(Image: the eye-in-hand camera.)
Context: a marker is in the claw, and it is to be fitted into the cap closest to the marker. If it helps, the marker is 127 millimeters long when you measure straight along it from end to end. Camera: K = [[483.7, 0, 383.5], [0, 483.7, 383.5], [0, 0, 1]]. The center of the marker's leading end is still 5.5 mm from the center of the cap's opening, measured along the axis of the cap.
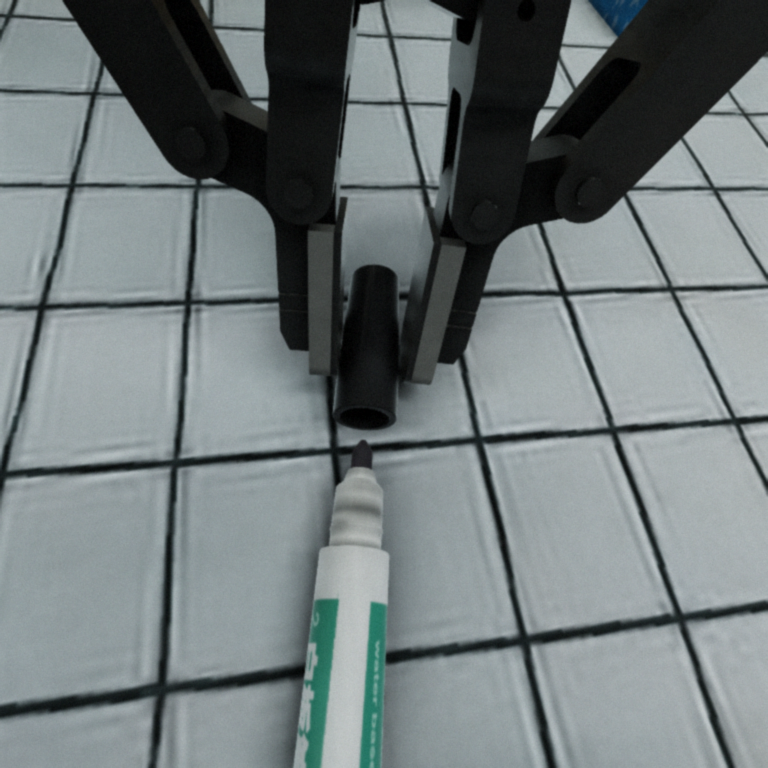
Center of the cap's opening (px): (364, 418)
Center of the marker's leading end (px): (363, 440)
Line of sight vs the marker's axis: 66°
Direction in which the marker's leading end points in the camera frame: [0.05, -0.86, 0.51]
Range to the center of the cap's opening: 11.9 cm
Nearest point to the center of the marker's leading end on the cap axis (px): (362, 439)
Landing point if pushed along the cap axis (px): (365, 419)
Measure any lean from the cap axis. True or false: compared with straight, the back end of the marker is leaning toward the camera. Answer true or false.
true
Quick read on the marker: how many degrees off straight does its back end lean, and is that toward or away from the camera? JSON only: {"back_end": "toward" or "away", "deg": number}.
{"back_end": "toward", "deg": 3}
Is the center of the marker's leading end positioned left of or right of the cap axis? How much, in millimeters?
Right, 0.1 mm
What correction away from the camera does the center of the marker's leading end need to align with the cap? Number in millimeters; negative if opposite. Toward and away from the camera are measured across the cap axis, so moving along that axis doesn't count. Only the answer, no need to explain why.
-0.3
